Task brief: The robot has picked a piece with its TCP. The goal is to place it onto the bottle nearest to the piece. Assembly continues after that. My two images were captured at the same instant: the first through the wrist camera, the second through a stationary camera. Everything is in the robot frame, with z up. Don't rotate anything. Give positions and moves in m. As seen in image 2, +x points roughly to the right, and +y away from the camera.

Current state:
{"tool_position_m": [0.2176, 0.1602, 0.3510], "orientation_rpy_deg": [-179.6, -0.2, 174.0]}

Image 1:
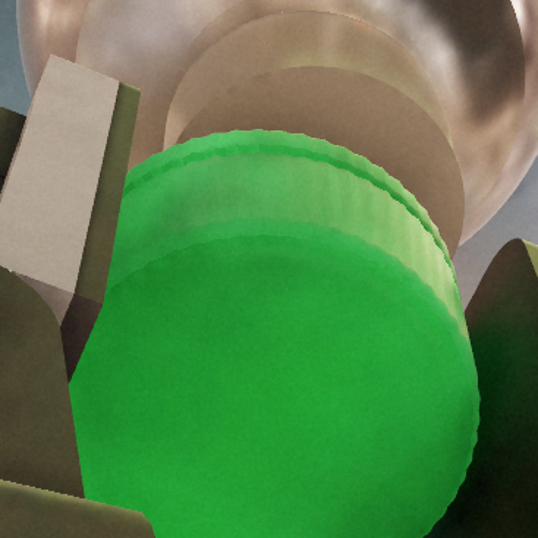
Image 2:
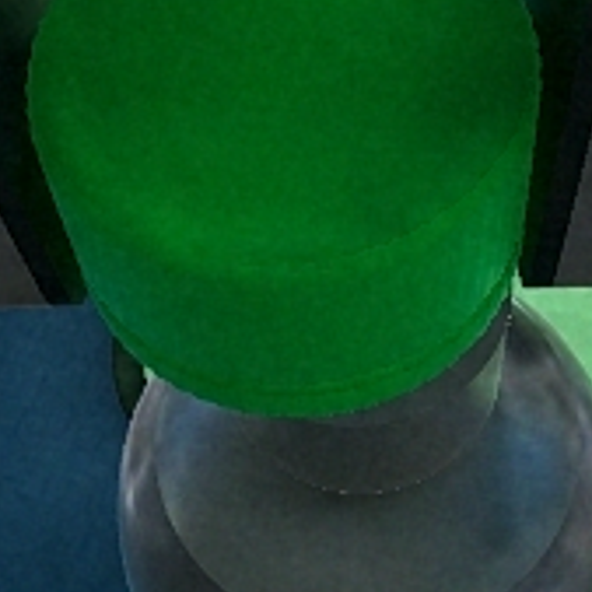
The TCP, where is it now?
[0.2176, 0.1602, 0.3510]

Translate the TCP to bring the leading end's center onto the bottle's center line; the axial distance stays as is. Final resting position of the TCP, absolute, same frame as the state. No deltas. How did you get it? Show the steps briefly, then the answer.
Now at [0.2176, 0.1602, 0.3510]
Move by [0.0038, 0.0033, 0.0000]
x: 0.2176 + 0.0038 = 0.2214
y: 0.1602 + 0.0033 = 0.1635
z: 0.3510 + 0.0000 = 0.3510
Answer: [0.2214, 0.1635, 0.3510]

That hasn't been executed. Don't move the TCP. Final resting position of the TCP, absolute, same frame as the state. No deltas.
[0.2176, 0.1602, 0.3510]
